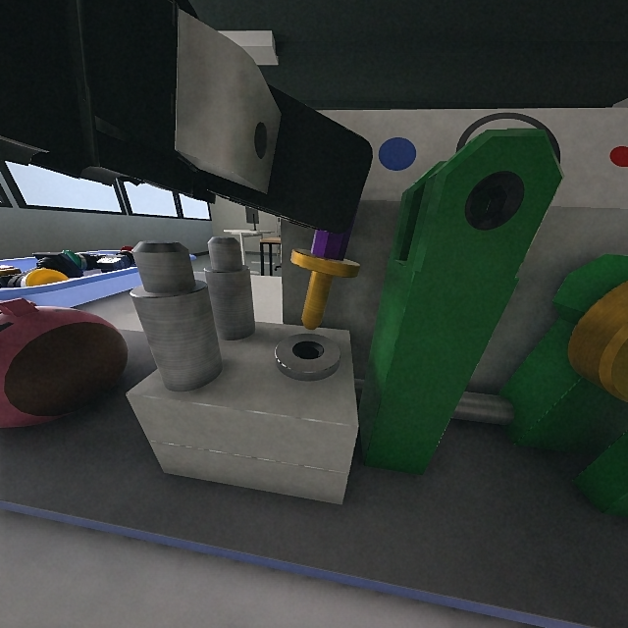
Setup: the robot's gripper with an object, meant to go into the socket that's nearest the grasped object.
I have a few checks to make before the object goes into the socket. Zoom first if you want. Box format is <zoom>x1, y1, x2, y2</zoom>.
<zoom>220, 230, 390, 400</zoom>
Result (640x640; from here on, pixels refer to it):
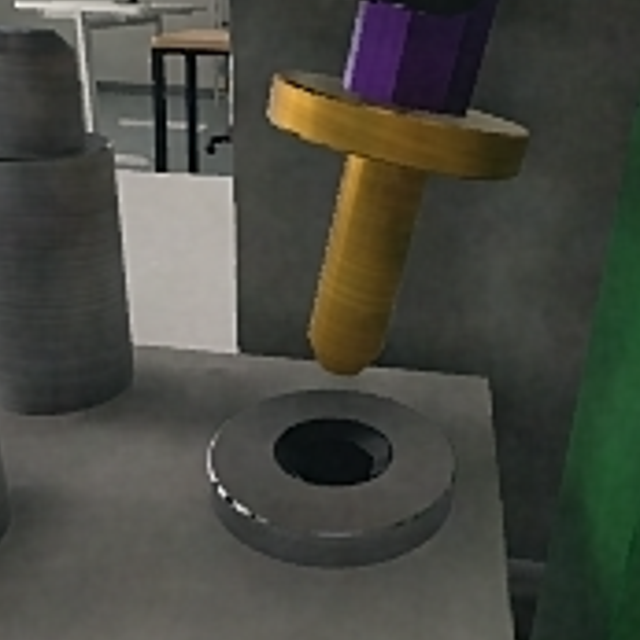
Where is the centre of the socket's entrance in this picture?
[333, 449]
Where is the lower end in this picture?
[339, 365]
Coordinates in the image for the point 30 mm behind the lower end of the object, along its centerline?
[409, 78]
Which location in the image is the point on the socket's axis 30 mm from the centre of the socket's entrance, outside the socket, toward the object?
[344, 167]
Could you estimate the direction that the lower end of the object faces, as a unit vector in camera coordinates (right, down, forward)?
[-0.22, 0.90, 0.37]
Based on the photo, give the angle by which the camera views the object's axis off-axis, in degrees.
63.9°
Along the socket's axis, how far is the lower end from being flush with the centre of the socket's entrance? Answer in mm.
8 mm
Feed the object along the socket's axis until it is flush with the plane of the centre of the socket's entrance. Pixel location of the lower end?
[337, 426]
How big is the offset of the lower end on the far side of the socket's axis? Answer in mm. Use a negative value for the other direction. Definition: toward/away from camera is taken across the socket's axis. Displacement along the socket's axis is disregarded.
4
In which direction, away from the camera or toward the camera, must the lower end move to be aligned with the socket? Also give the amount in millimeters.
toward, 4 mm
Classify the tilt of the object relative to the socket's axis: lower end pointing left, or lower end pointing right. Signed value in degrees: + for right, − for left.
-10.1
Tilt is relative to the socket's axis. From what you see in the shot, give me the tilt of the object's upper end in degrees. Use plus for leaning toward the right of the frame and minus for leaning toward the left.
10.1°
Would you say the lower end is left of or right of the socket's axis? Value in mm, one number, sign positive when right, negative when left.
0
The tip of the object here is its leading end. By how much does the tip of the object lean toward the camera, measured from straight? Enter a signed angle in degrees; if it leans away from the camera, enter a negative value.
1.7°
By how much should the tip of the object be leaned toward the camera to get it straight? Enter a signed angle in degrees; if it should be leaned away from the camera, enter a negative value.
-1.7°
